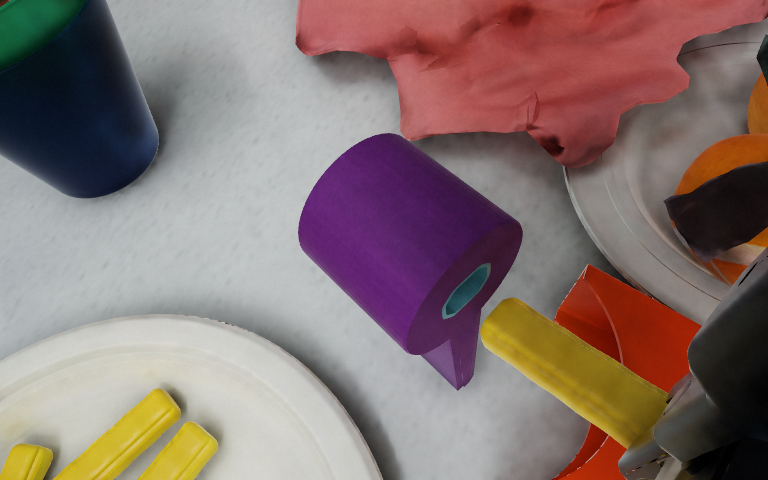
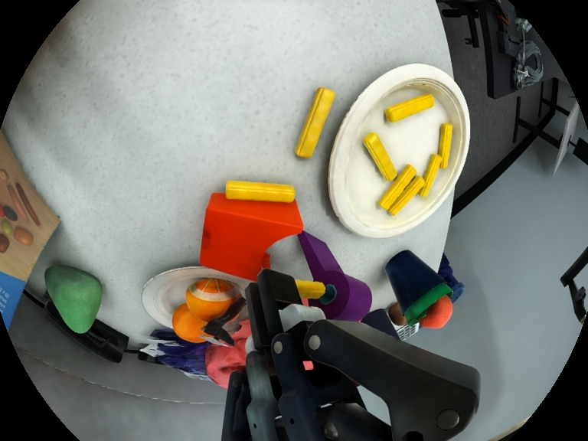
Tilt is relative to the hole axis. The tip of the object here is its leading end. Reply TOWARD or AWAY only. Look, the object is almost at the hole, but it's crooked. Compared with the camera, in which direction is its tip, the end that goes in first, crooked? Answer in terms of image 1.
AWAY
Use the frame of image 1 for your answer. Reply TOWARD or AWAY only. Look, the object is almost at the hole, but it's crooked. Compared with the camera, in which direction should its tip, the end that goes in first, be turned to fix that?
TOWARD
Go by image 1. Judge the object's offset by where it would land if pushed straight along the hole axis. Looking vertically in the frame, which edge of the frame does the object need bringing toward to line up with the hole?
The top edge
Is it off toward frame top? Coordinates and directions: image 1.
No
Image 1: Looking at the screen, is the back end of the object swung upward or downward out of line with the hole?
upward
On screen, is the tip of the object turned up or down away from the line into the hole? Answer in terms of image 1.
down
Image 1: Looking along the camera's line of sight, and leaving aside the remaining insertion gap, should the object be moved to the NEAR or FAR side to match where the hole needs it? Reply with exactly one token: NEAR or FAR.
NEAR
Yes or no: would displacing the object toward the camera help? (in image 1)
Yes
